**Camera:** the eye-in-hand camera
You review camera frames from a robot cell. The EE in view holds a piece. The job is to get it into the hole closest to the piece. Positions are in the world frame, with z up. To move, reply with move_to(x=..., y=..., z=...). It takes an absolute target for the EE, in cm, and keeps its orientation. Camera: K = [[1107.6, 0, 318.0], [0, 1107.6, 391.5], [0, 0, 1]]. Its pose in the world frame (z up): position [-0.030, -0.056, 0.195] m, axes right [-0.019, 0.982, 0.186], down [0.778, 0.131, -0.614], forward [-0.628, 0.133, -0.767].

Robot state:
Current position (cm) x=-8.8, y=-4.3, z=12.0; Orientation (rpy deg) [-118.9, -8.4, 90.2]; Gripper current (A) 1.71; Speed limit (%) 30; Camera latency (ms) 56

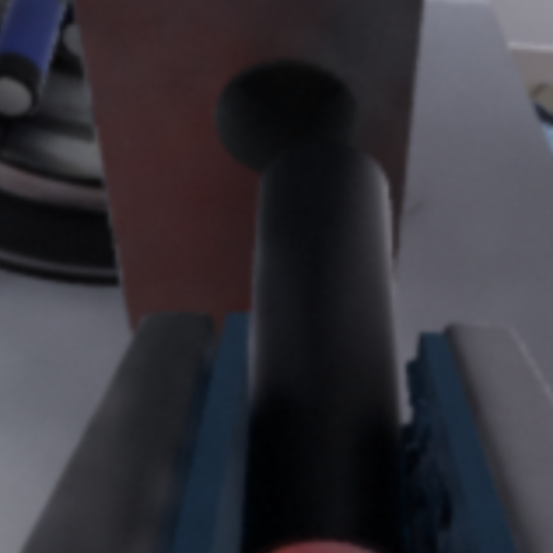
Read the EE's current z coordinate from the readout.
12.0
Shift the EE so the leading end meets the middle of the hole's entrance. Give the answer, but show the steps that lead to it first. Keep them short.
Now at x=-8.8, y=-4.3, z=12.0
Move by x=-0.7, y=-0.5, z=0.2
x: -8.8 - 0.7 = -9.5
y: -4.3 - 0.5 = -4.8
z: 12.0 + 0.2 = 12.2
Answer: move_to(x=-9.5, y=-4.8, z=12.2)
